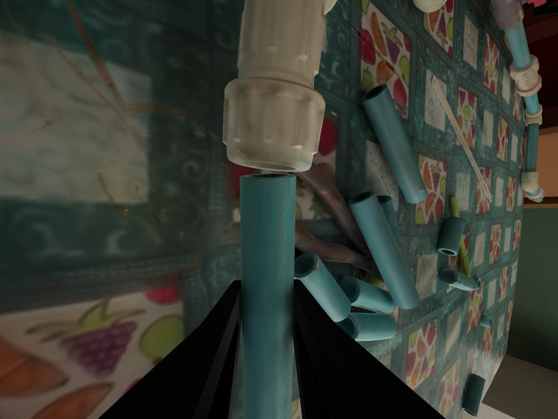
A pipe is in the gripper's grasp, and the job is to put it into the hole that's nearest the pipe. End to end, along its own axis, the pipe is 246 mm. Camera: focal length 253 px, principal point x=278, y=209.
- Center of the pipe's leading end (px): x=268, y=174
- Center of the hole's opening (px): x=269, y=166
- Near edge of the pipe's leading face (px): x=268, y=175
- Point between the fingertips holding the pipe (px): x=266, y=290
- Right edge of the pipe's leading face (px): x=296, y=174
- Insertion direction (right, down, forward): [0.11, -0.99, -0.05]
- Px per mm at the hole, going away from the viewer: 0.3
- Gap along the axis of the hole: 4.2 mm
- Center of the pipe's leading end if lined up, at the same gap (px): x=268, y=176
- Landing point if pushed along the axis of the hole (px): x=269, y=162
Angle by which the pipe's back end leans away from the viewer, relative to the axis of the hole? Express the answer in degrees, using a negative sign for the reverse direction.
7
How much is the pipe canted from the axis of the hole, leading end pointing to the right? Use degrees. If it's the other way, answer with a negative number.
-6
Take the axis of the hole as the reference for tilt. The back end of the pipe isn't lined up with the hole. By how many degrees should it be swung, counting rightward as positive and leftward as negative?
-6°
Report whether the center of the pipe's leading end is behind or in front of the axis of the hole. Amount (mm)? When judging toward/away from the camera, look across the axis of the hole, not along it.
Unclear from this view: probably between 20.0 mm in front and 4.0 mm in front. I'd look again from closer, or from another side.
